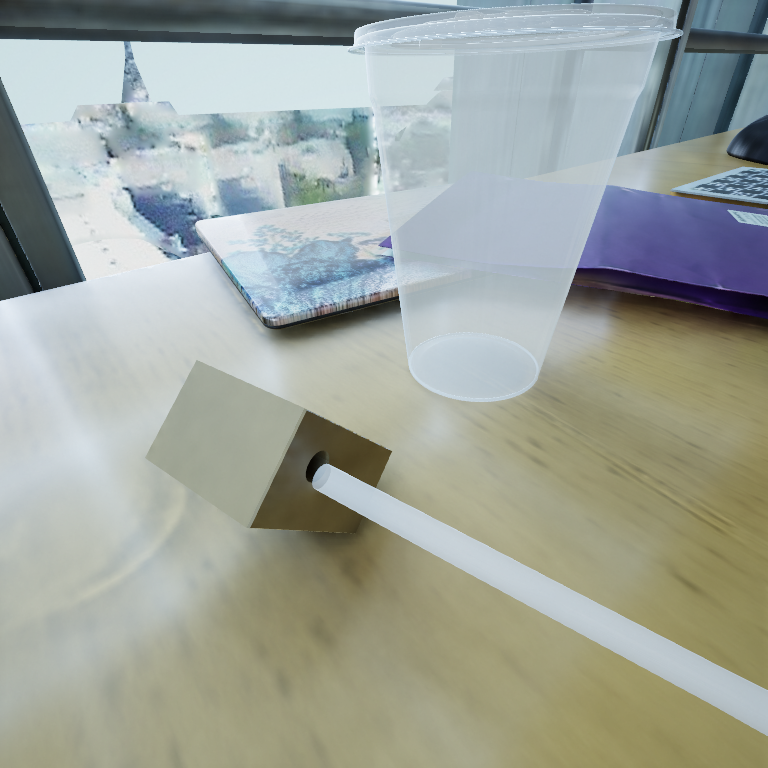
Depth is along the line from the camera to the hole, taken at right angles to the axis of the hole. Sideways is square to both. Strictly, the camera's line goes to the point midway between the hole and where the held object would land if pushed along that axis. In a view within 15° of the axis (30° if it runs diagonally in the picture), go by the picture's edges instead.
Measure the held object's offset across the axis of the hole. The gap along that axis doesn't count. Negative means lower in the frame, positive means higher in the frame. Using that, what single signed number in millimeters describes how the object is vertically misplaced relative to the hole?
-2 mm

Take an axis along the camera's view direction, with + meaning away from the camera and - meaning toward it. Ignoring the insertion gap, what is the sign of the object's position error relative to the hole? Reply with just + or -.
+
